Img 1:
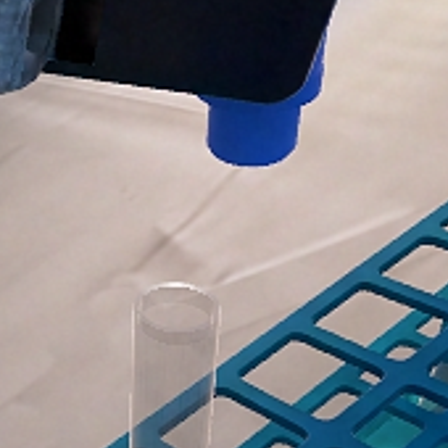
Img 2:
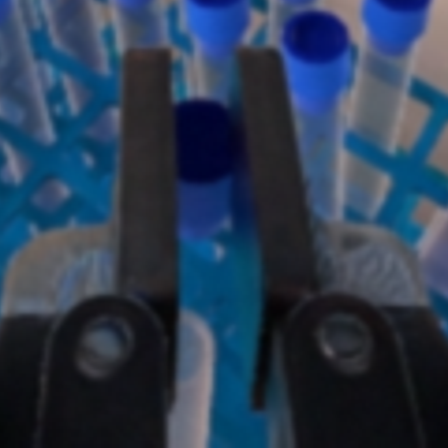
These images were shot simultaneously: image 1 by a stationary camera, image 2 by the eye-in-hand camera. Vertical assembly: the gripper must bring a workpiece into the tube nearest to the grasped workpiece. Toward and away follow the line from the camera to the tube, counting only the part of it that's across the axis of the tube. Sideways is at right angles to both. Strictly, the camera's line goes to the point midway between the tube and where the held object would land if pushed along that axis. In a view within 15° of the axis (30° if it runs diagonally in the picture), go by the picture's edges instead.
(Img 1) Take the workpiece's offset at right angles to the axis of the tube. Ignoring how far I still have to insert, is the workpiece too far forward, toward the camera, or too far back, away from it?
It's too far forward.
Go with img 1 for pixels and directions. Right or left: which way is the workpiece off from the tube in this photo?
It's off to the right.
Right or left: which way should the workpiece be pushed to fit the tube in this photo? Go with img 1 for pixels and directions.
It should be pushed to the left.
